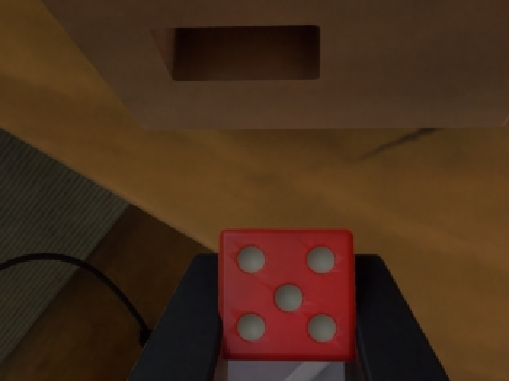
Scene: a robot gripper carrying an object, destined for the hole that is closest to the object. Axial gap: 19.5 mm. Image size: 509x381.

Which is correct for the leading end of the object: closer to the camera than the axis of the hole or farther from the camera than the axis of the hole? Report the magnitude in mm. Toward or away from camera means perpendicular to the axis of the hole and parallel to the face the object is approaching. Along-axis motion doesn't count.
farther, 10 mm
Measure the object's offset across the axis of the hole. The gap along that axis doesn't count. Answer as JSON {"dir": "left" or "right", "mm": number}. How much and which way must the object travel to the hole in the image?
{"dir": "left", "mm": 6}
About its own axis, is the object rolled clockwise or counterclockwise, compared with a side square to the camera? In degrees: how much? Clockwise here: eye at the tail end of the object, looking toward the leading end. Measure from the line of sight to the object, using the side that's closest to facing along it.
counterclockwise, 3°
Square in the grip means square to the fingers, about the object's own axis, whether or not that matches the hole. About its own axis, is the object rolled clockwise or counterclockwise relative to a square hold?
counterclockwise
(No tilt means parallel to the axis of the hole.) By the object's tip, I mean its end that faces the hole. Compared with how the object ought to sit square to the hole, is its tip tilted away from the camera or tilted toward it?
Toward it
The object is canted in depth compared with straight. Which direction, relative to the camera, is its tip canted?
Toward the camera
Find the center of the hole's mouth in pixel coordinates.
(240, 55)
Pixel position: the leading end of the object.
(286, 236)
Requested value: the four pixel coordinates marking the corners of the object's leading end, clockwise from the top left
(214, 227), (353, 228), (351, 243), (229, 243)
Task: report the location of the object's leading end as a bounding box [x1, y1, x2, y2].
[214, 227, 353, 243]
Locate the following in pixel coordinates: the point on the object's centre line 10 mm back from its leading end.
(286, 319)
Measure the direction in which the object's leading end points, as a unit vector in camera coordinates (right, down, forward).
[0.01, -0.98, 0.22]
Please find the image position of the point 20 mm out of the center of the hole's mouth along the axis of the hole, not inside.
(236, 225)
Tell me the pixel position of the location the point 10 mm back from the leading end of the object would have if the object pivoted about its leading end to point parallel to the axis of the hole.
(286, 319)
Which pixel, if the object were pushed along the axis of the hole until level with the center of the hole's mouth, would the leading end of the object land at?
(288, 83)
